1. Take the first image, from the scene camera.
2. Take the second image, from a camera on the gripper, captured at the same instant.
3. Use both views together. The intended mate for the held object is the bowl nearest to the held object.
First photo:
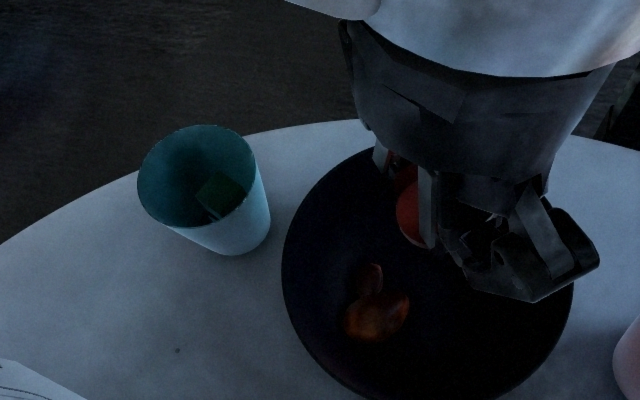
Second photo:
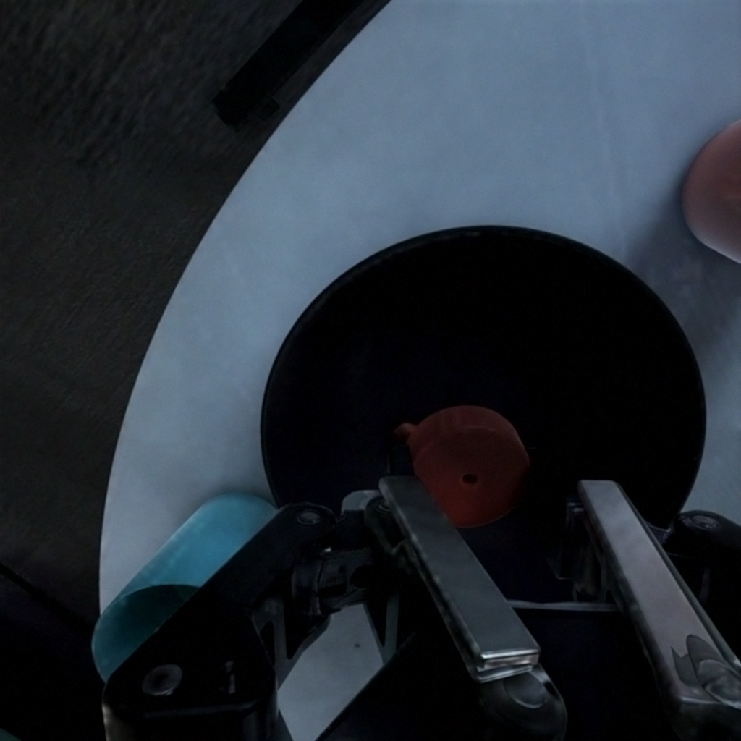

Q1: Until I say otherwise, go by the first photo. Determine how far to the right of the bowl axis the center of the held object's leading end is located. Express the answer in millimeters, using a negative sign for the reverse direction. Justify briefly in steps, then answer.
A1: Leading end at [432, 215], bowl at [419, 259]
Gap along the axis ≈ 30.7 mm
Pushed straight in, it lands at [431, 235]
Its miss has a component of 10.4 px right
Scale that way ≈ 1.71 px/mm
Offset = 10.4 / 1.71 = 6.1 mm
So: 6.1
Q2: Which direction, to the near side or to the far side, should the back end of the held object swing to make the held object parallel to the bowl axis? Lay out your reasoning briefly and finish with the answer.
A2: If it were straight, the held object would be seen about 23° from end-on
It's seen about 16° from end-on
Its back end leans 23 - 16 = 7° to the near side, so its leading end points to the far side
So: far side
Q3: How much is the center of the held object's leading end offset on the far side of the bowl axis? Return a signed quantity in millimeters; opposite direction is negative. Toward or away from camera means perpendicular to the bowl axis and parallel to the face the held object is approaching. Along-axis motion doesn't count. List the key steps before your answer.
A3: The first photo: leading end at [432, 215], bowl at [419, 259]
The second photo: leading end at [461, 455], bowl at [474, 450]
Let g be the gap along the axis, d the offset away from the first photo's camera, and s the offset to the right in the first photo
s ≈ 6.1 mm
In the first photo it looks 24.3 mm out along the axis: 0.31 g + 0.95 d - 0.03 s = 24.3
In the second photo it looks 0.5 mm out along the axis: 0.48 g - 0.71 d - 0.52 s = 0.5
Solving: g = 30.9 mm, d = 15.7 mm
So: 15.7
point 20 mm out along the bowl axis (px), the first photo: [420, 248]
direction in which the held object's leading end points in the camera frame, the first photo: [0.23, 0.30, 0.93]
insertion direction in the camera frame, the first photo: [0.16, 0.42, 0.89]
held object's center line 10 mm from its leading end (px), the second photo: [466, 474]
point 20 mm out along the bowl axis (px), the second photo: [481, 477]
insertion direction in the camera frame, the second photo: [0.06, -0.33, 0.94]
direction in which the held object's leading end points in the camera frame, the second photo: [-0.02, -0.44, 0.90]
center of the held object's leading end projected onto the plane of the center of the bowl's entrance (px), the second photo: [452, 416]
